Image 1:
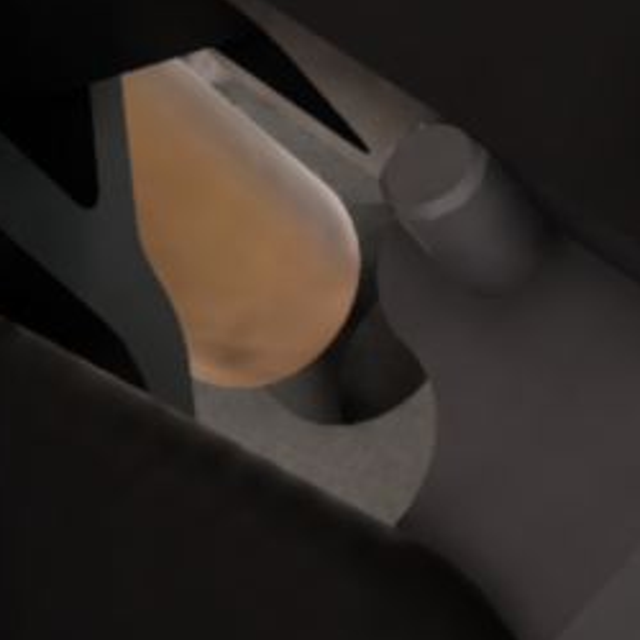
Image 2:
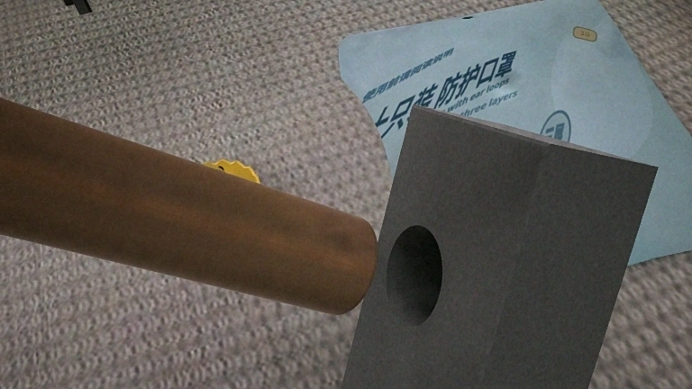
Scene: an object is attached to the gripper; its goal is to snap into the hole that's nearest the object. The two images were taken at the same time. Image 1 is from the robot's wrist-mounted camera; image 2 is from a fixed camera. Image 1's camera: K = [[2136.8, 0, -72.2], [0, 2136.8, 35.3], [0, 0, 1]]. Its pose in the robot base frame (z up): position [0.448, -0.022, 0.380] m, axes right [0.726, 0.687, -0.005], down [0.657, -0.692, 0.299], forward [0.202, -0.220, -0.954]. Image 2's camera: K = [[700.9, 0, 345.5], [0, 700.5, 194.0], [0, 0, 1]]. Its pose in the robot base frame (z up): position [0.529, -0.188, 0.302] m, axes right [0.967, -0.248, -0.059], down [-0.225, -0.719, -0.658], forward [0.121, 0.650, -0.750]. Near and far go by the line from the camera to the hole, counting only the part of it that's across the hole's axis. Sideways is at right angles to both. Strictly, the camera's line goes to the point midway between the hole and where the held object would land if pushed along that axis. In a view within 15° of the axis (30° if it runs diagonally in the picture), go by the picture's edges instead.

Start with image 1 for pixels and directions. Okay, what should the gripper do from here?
Tilt the object's rear end 10.2° away from the camera, pivoting on its leading end. Shift the object 4 mm up in the image and 3 mm away from the camera. Then push it straight in.
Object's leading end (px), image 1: (253, 276)
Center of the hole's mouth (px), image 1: (352, 311)
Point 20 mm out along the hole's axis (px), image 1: (272, 254)
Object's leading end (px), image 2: (349, 266)
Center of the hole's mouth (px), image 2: (412, 275)
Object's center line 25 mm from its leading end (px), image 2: (274, 244)
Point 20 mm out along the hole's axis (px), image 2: (355, 270)
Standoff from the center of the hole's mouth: 25 mm
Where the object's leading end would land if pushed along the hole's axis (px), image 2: (421, 273)
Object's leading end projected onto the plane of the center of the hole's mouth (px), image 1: (354, 346)
